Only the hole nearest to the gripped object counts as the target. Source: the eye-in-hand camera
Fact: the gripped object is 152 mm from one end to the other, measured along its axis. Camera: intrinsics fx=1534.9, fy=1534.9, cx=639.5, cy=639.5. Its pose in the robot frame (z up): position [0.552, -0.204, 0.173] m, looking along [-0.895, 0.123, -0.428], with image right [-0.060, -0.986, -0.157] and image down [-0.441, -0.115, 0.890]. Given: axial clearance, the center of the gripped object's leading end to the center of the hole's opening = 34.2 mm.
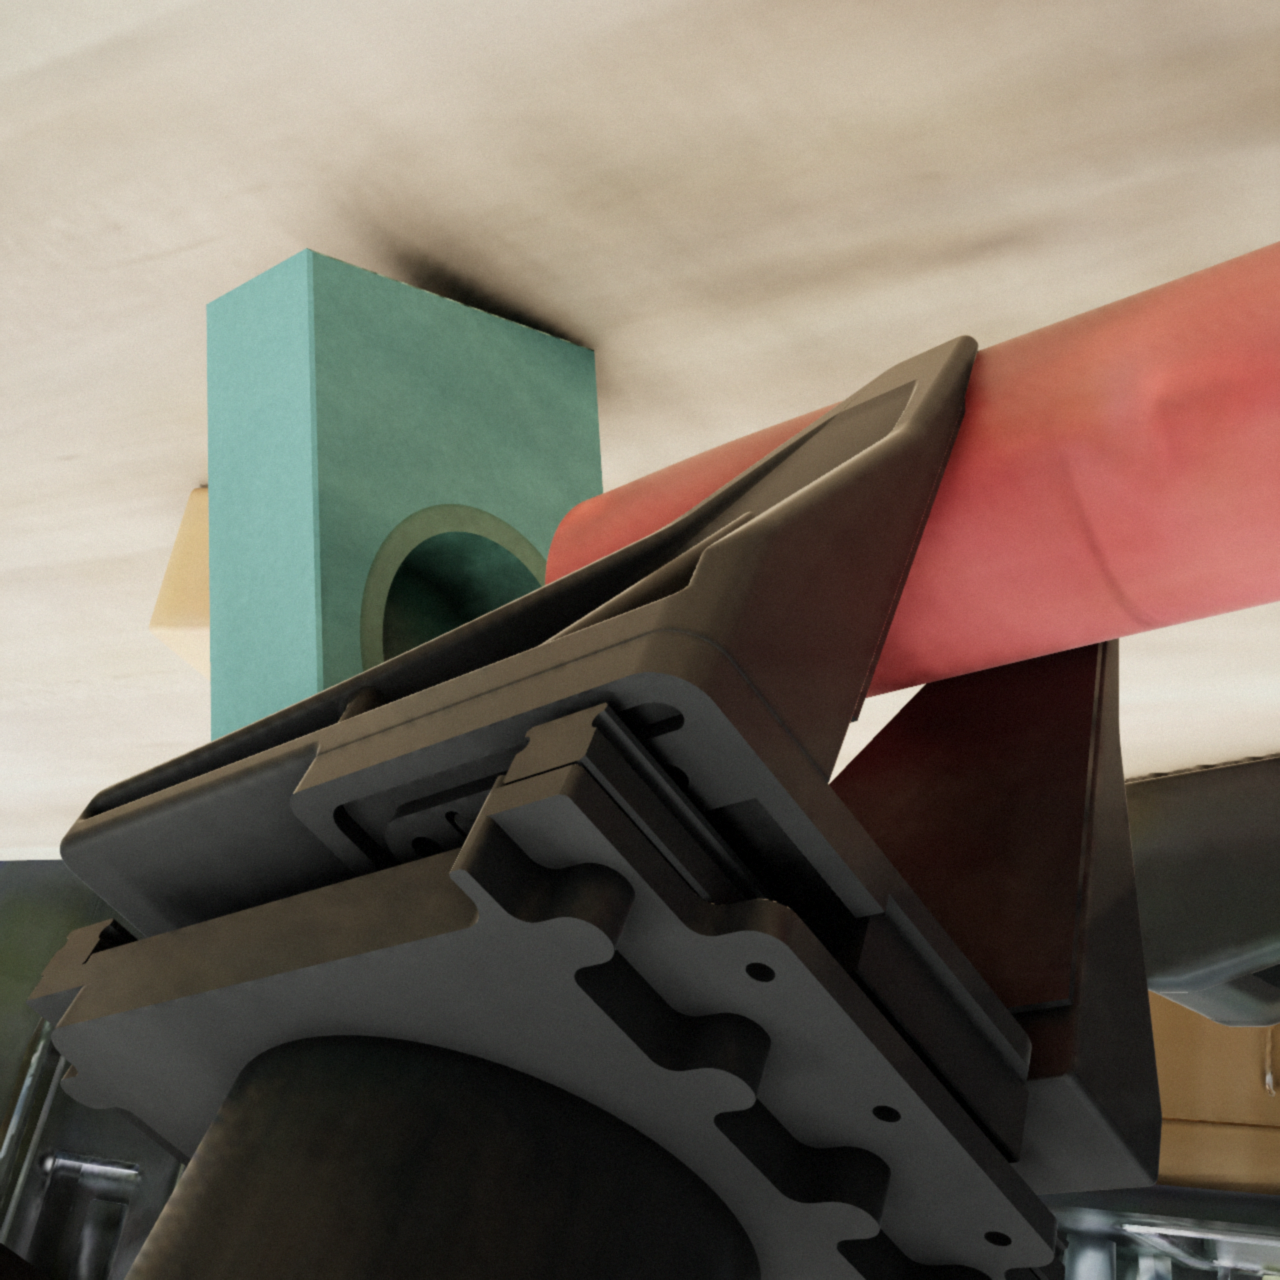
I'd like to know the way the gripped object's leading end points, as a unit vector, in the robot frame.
[-0.59, 0.80, 0.06]

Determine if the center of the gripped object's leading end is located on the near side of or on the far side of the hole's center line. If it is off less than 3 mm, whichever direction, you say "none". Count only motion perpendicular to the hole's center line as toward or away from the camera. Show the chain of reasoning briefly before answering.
Leading end at (626, 623), hole at (481, 662)
Gap along the axis ≈ 34.2 mm
Pushed straight in, it lands at (473, 661)
Its miss has a component of 7.5 px to the near side
Scale that way ≈ 4.36 px/mm
Offset = 7.5 / 4.36 = 1.7 mm
=> none

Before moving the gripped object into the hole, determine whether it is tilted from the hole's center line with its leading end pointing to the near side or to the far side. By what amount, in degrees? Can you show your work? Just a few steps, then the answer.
If it were straight, the gripped object would be seen about 50° from end-on
It's seen about 53° from end-on
Its tail end leans 53 - 50 = 3° to the far side, so its leading end points to the near side
=> 3° to the near side

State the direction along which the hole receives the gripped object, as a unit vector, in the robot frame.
[-0.61, 0.79, 0.00]

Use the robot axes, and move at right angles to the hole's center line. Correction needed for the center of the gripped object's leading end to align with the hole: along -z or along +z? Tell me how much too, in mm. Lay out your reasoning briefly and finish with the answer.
Move toward the bottom of the picture ≈ 0.5 mm, along [-0.45, -0.35, 0.82]
Move to the far side ≈ 1.7 mm, along [-0.65, -0.50, -0.57]
z: 0.5 × 0.82 + 1.7 × -0.57 = -0.6 mm
=> 0.6 mm -z

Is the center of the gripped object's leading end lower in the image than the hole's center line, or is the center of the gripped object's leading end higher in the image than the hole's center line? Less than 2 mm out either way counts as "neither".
neither

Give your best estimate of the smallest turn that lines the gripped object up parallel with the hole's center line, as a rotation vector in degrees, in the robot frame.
[-3, -2, 1]

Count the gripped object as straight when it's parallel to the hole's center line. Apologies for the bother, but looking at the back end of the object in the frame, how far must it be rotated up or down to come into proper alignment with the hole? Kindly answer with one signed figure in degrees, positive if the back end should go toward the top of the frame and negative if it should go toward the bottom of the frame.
-2°
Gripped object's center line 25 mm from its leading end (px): (761, 582)
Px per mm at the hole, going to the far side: 4.3
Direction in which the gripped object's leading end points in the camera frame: [-0.77, 0.22, 0.60]
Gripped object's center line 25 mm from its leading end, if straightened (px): (757, 590)
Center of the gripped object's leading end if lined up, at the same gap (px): (634, 624)
